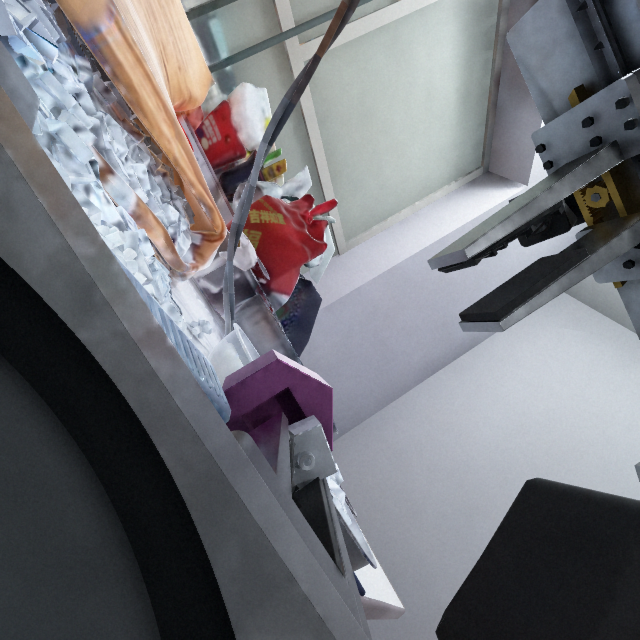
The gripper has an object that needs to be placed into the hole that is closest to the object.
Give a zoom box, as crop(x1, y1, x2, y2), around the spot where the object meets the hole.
crop(210, 340, 410, 540)
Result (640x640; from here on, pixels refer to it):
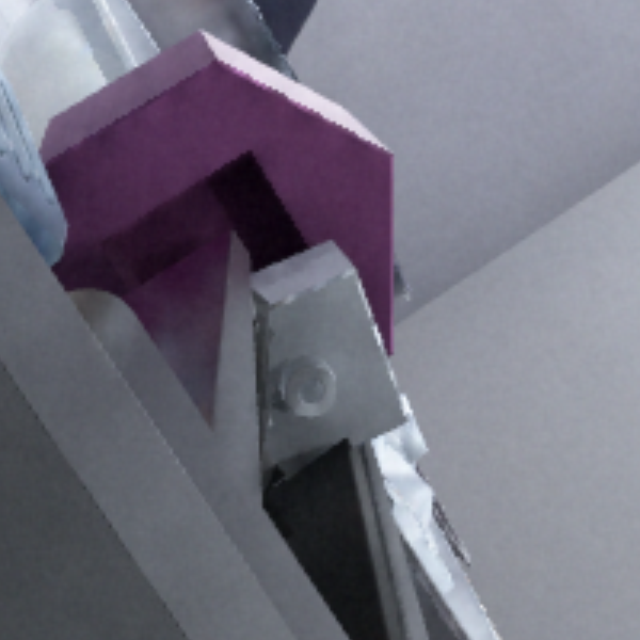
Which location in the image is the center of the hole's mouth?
[219, 267]
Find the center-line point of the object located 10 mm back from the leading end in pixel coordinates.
[301, 370]
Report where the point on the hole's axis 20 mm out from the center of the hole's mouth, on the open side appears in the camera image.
[235, 330]
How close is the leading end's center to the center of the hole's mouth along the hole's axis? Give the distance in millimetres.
2.8 mm
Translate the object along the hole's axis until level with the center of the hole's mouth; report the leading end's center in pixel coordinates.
[282, 331]
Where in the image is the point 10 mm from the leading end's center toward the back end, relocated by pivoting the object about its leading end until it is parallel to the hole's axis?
[299, 375]
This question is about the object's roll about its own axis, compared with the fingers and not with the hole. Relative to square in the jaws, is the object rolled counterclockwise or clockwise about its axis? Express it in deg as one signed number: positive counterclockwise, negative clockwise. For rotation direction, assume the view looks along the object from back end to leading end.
-12
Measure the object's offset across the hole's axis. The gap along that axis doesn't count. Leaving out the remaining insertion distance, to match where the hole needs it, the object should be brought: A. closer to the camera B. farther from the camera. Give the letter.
A
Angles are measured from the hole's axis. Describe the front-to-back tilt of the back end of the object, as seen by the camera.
Leaning toward the camera
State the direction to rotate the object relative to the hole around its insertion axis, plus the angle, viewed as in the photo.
counterclockwise, 10°
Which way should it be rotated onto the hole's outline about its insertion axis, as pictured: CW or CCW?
CCW
